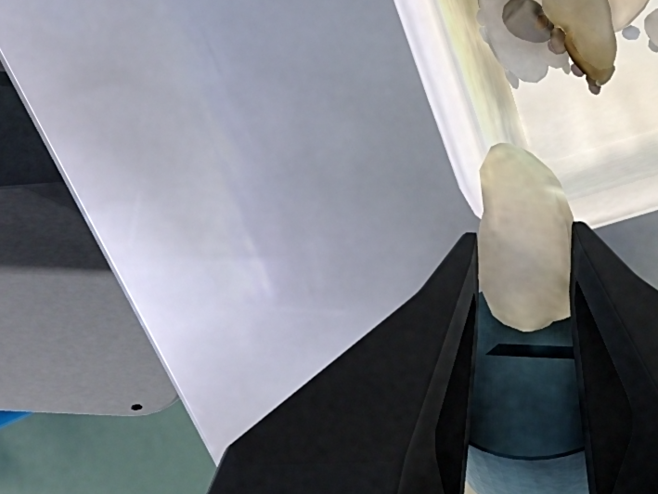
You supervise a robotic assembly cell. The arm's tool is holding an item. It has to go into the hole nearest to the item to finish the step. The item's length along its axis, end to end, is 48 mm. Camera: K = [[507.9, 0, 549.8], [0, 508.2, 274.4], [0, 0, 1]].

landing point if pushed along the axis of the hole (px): [534, 336]
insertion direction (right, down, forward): [0.07, 0.72, 0.69]
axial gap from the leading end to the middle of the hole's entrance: 2.3 mm

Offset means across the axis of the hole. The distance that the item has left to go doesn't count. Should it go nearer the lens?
Yes

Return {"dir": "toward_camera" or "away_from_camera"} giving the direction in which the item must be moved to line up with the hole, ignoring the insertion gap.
{"dir": "toward_camera"}
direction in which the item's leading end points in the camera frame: [0.09, 0.93, 0.36]
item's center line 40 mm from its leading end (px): [516, 177]
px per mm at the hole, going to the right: 3.9

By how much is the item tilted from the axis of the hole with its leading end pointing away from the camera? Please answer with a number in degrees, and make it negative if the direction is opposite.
-22.2

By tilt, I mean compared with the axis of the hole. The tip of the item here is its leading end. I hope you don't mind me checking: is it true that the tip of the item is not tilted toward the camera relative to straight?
No
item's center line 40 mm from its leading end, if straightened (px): [516, 205]
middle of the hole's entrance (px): [538, 351]
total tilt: 22.3°
